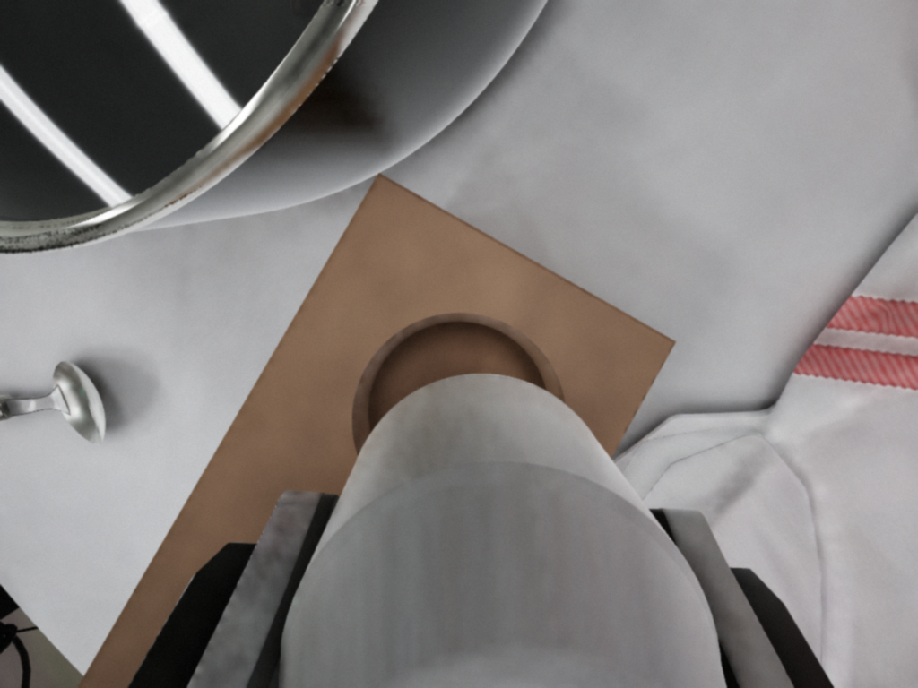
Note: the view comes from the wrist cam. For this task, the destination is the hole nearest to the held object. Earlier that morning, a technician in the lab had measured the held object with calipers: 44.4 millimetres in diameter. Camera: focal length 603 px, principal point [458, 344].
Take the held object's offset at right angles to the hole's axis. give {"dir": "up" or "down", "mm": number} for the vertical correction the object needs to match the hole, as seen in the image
{"dir": "up", "mm": 11.7}
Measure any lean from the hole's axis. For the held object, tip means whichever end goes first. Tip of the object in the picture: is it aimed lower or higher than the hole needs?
higher
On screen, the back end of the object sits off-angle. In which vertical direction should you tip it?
Up
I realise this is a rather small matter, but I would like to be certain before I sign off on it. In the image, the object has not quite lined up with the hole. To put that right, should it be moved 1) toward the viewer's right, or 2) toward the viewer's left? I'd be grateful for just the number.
2
